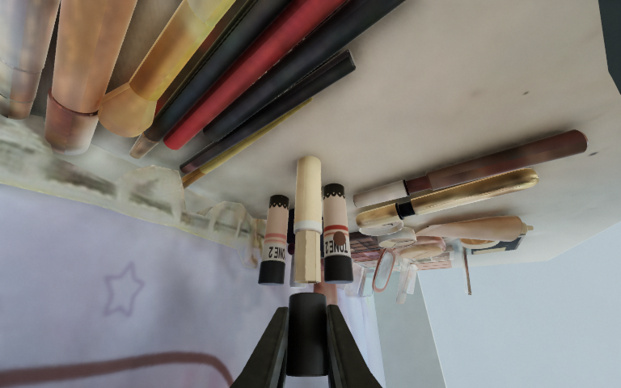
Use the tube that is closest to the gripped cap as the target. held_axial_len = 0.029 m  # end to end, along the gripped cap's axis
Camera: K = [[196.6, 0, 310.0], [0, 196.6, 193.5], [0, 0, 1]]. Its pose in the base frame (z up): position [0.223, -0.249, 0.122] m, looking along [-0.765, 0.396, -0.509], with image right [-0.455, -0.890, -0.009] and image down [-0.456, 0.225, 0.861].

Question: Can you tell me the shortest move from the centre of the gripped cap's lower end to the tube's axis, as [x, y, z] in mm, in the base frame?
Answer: [0.3, 0.4, 0.0]
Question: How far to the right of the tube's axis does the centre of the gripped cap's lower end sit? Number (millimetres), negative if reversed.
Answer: 0.5
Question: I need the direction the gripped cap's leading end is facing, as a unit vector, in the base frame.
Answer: [-0.12, 0.07, -0.99]
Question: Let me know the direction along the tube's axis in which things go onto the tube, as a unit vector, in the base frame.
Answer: [0.00, 0.00, -1.00]
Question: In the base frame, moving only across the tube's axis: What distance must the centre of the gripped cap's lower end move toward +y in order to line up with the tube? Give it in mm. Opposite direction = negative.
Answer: 0.4
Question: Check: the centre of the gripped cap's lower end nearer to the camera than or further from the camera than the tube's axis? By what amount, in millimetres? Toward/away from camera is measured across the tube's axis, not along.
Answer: Can't tell exactly from this view: probably between 14.0 mm nearer and 4.0 mm further. A closer look or another angle would help.
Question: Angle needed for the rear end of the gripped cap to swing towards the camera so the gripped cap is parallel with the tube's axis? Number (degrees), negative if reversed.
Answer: -8
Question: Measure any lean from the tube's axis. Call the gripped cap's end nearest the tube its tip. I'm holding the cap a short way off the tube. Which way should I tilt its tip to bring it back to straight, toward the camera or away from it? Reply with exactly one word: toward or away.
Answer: toward
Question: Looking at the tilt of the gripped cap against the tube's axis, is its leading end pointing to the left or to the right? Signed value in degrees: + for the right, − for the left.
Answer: -1
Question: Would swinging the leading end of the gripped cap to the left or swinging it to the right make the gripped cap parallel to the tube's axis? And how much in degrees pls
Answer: 1° right
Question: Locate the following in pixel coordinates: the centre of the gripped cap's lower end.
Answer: (307, 296)
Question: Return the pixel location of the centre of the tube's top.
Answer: (307, 282)
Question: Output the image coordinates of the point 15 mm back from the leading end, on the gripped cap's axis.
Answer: (307, 332)
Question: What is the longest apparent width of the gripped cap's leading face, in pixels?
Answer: 37
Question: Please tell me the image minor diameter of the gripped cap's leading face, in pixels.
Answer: 8
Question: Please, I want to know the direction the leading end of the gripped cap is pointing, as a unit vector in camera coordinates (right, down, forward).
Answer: [0.00, -0.78, 0.62]
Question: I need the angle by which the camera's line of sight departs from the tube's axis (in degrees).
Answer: 84
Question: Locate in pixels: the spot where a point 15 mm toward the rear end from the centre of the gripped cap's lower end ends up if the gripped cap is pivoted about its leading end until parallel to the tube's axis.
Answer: (307, 332)
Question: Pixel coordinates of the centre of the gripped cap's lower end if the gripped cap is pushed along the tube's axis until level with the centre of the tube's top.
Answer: (308, 282)
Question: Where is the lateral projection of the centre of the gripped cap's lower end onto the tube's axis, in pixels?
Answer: (306, 296)
